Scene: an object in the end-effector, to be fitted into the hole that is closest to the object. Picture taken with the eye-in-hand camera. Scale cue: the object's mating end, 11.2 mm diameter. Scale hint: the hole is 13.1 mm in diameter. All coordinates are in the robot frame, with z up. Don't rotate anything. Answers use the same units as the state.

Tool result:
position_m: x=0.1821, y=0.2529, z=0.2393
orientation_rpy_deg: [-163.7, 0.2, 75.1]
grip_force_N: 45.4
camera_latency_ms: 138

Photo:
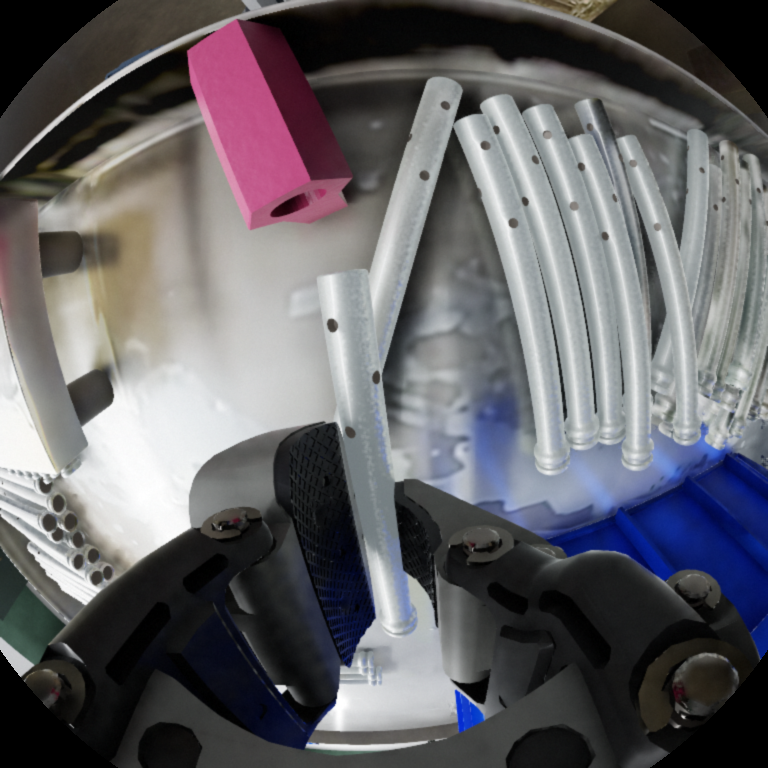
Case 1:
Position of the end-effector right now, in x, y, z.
x=0.1821, y=0.2529, z=0.2393
